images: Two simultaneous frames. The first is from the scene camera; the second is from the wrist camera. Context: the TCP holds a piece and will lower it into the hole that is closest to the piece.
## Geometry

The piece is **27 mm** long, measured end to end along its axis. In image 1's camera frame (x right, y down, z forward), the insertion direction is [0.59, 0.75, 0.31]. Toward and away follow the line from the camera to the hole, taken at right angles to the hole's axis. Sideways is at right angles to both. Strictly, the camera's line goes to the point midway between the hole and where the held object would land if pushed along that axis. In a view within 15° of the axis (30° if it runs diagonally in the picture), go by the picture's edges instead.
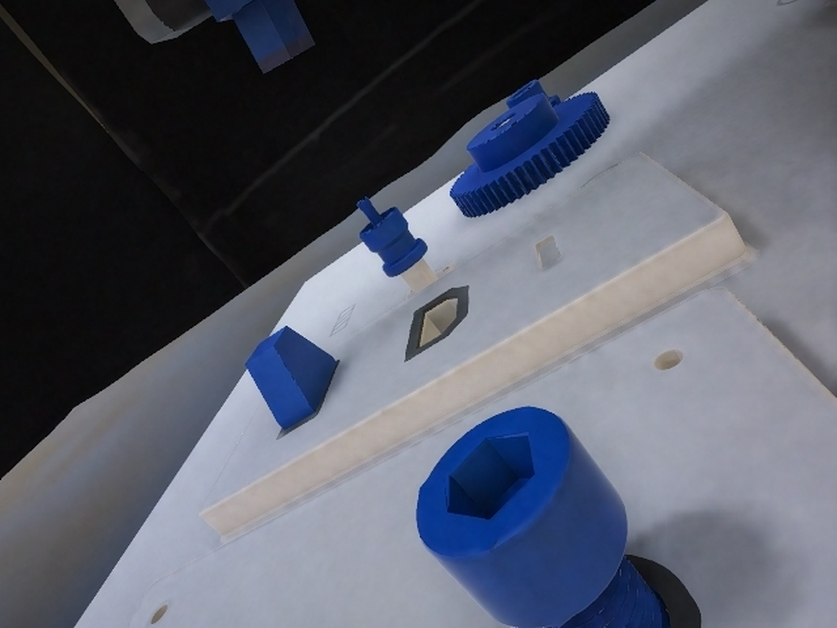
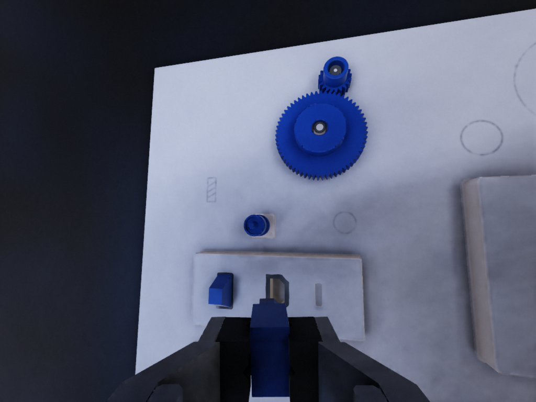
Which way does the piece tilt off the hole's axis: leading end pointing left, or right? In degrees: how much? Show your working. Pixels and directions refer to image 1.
Leading end at [292, 58]
10 mm back along its center line: [263, 4]
If it were straight, that would be at [256, 10]
The difference has a component of 8.7 px right
At about 5.46 px/mm, that's 8.7 / 5.46 = 1.6 mm
Its rear end leans asin(1.6 / 10) = 9° that way, so its leading end points left
Answer: Left, 9°
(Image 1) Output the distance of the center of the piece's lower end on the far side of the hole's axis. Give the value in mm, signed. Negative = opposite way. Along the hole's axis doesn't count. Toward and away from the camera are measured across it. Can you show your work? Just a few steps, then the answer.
Image 1: leading end at [292, 58], hole at [438, 317]
Image 2: leading end at [269, 318], hole at [277, 292]
Let g be the gap along the axis, d the offset away from image 1's camera, and s the offset to the right in image 1
s ≈ 8.2 mm
In image 1 it looks 56.1 mm out along the axis: 0.94 g + 0.34 d - 0.01 s = 56.1
In image 2 it looks 10.0 mm out along the axis: 0.31 g - 0.64 d - 0.7 s = 10.0
Solving: g = 58.4 mm, d = 3.7 mm
Answer: 3.7
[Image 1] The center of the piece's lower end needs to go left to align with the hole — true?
Yes
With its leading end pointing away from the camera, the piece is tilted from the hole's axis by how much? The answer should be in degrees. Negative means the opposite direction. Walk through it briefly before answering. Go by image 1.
If it were straight, the piece would be seen about 98° from end-on
It's seen about 89° from end-on
Its rear end leans 98 - 89 = 9° closer to the camera, so its leading end points farther from the camera
Answer: 9
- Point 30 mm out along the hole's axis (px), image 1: [351, 206]
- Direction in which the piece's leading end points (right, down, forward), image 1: [0.43, 0.78, 0.46]
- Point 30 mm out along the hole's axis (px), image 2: [267, 308]
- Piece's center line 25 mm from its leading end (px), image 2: [269, 358]
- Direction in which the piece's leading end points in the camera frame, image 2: [0.01, 0.01, 1.00]
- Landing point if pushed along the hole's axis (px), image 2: [287, 284]
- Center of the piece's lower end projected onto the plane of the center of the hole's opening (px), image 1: [464, 290]
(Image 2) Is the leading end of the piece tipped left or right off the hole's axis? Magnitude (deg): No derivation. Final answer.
Left, 13°
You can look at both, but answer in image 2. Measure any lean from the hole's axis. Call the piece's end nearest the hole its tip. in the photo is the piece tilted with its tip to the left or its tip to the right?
left
